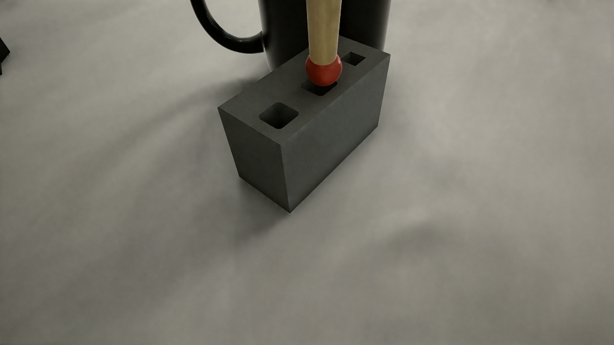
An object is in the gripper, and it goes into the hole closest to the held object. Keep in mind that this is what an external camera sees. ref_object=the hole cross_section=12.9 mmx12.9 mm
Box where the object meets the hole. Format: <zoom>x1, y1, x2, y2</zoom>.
<zoom>250, 0, 410, 160</zoom>
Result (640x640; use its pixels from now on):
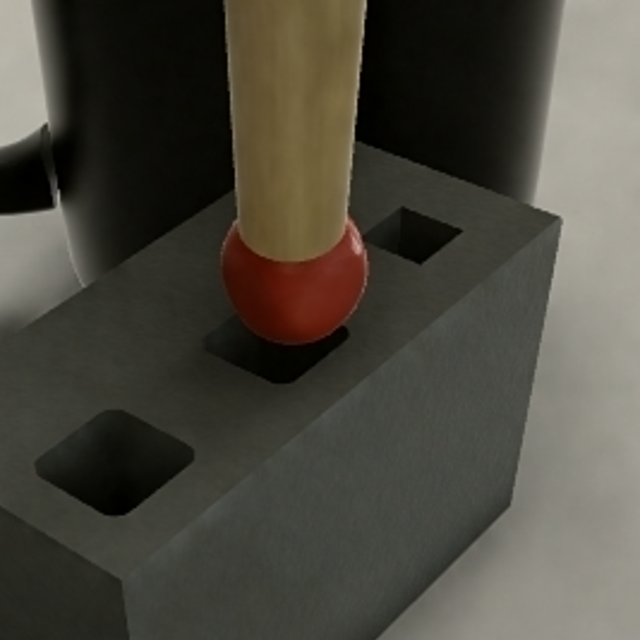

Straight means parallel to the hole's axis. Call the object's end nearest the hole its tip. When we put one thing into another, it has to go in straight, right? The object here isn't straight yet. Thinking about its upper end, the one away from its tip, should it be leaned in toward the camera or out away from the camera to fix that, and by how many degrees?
Out away from the camera, 9 degrees.

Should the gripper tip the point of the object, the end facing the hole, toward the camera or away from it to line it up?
Toward the camera

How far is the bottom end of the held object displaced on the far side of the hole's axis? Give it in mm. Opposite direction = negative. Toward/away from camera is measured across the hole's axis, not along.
1

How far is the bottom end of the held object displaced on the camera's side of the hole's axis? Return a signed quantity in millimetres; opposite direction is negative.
-1

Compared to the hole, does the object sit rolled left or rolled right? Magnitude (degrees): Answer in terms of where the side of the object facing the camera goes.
14° left

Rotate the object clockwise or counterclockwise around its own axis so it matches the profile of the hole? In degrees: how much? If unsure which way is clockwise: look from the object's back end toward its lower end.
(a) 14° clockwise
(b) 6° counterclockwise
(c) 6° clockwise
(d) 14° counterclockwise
d

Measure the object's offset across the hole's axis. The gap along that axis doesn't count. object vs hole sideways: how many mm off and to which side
2 mm, right

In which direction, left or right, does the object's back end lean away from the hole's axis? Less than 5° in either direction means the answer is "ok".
ok

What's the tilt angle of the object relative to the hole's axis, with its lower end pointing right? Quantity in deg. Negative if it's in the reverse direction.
0
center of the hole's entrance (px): x=275, y=338
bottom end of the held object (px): x=293, y=315
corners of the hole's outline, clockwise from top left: x=193, y=344, x=266, y=290, x=357, y=331, x=284, y=389
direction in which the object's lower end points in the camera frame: [0.03, 0.51, 0.86]
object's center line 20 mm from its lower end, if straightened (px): x=294, y=138
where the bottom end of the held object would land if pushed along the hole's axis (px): x=292, y=334
